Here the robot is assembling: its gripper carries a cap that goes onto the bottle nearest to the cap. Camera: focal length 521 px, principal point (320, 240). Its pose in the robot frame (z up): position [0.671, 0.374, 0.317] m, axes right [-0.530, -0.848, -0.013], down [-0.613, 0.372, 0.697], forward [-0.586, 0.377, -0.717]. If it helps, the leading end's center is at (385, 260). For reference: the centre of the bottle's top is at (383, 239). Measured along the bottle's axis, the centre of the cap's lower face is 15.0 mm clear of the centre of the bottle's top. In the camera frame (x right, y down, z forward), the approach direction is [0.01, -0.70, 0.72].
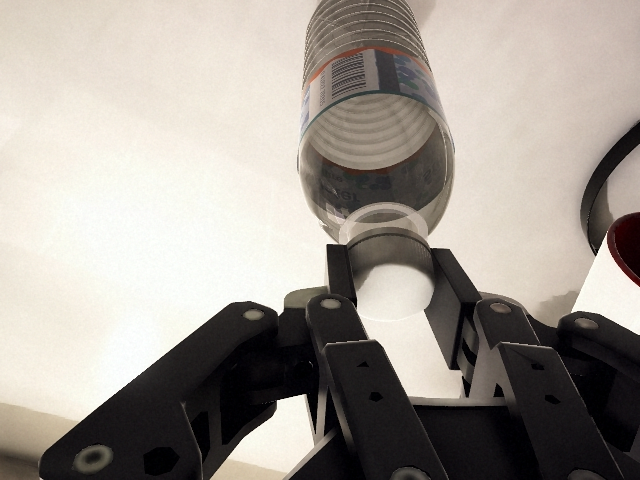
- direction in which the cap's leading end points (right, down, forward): [0.02, -0.69, 0.72]
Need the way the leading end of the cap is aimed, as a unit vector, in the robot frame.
[-0.01, 0.00, -1.00]
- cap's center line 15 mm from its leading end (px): (389, 294)
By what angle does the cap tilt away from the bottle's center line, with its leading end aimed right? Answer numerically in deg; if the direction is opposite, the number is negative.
0
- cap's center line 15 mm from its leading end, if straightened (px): (389, 295)
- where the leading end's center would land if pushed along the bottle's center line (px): (382, 229)
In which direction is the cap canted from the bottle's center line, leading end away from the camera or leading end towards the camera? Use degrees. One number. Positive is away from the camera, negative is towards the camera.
0
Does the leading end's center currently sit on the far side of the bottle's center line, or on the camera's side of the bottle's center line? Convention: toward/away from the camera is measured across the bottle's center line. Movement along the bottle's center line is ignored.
camera's side
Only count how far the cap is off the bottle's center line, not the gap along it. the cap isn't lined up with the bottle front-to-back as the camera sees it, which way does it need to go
back, away from the camera
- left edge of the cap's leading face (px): (340, 264)
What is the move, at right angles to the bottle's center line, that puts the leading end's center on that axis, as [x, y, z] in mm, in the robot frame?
[-4.6, 1.9, 0.0]
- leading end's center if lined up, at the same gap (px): (386, 270)
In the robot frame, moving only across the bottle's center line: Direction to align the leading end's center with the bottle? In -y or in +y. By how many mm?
+y, 1.9 mm
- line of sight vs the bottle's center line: 44°
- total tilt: 0°
